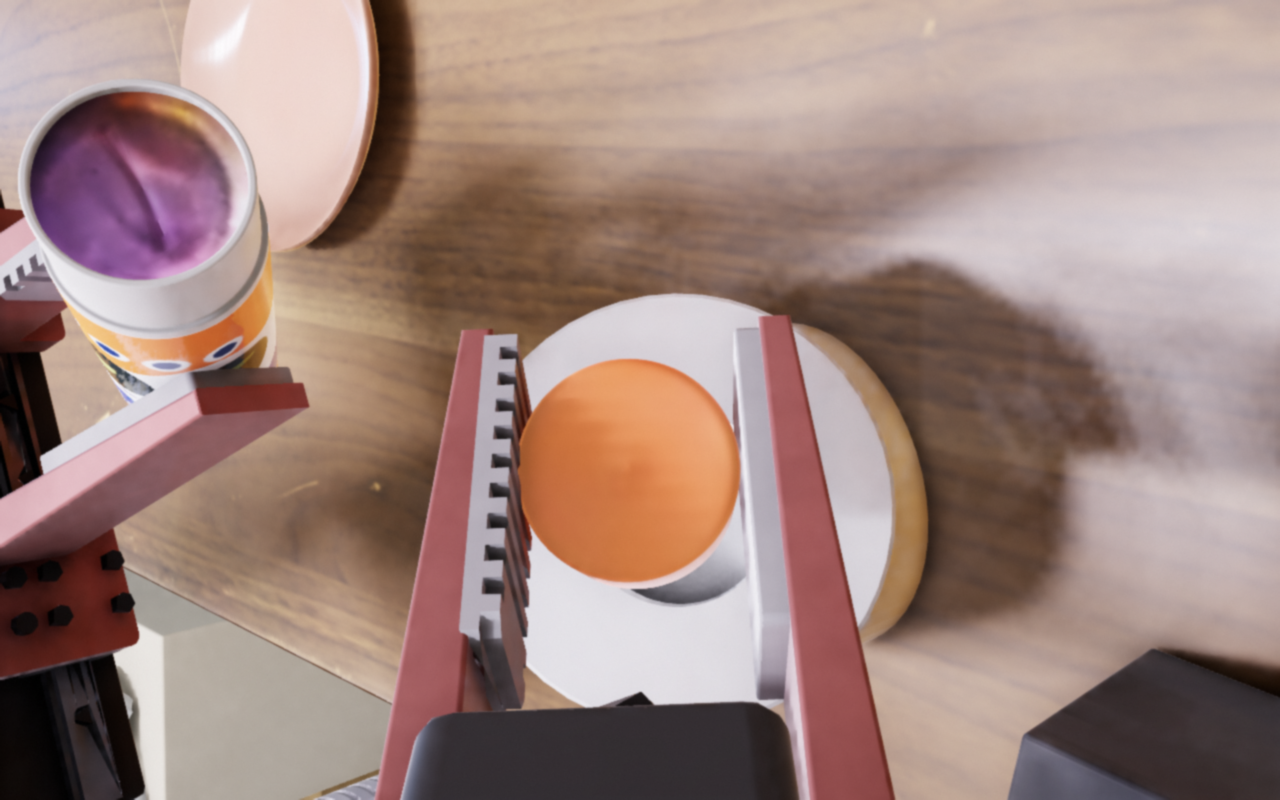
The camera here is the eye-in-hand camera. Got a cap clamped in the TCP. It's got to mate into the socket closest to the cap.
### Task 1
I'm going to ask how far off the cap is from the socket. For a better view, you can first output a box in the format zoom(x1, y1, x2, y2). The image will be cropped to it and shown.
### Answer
zoom(410, 200, 920, 710)
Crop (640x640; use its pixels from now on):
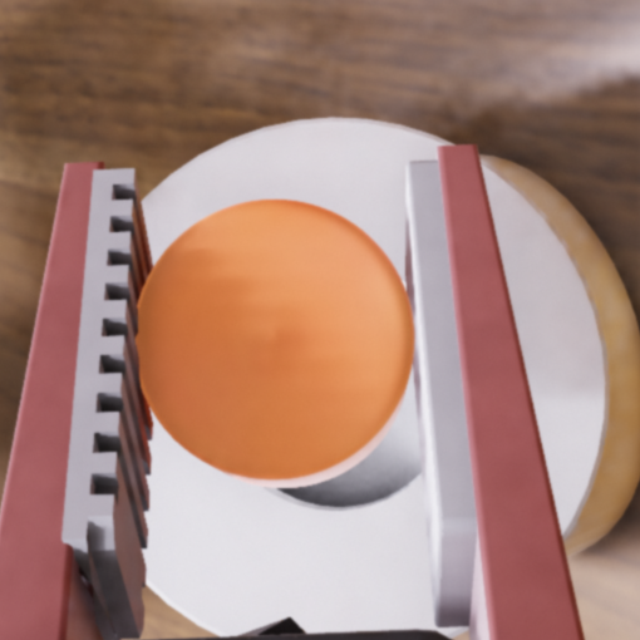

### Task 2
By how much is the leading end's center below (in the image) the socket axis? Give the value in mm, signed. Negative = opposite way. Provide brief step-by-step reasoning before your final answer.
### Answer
Leading end at (283, 361), socket at (334, 384)
Gap along the axis ≈ 27.3 mm
Pushed straight in, it lands at (298, 374)
Its miss has a component of 9.4 px toward the top of the picture
Scale that way ≈ 7.93 px/mm
Offset = 9.4 / 7.93 = 1.2 mm
Answer: -1.2

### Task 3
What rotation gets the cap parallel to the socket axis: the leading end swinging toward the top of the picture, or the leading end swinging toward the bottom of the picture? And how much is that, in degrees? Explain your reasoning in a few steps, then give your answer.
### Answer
Leading end at (283, 361)
20 mm back along its center line: (274, 341)
If it were straight, that would be at (269, 349)
The difference has a component of 7.8 px toward the top of the picture
At about 10.36 px/mm, that's 7.8 / 10.36 = 0.8 mm
Its back end leans asin(0.8 / 20) = 2° that way, so its leading end points toward the bottom of the picture
Answer: up, 2 deg

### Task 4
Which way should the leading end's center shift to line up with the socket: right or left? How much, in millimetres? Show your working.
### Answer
Leading end at (283, 361), socket at (334, 384)
Gap along the axis ≈ 27.3 mm
Pushed straight in, it lands at (298, 374)
Its miss has a component of 35.5 px left
Scale that way ≈ 7.9 px/mm
Offset = 35.5 / 7.9 = 4.5 mm
Answer: right, 4.5 mm

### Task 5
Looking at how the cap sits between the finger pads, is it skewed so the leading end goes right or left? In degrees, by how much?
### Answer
0 deg

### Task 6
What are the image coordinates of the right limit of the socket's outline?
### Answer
(459, 383)

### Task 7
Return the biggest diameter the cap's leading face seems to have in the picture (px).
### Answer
250 px

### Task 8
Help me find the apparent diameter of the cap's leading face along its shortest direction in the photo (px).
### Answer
247 px

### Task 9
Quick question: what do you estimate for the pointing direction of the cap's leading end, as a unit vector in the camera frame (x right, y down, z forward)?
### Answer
[0.04, 0.17, 0.98]

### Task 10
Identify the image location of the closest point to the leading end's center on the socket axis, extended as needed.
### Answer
(324, 372)
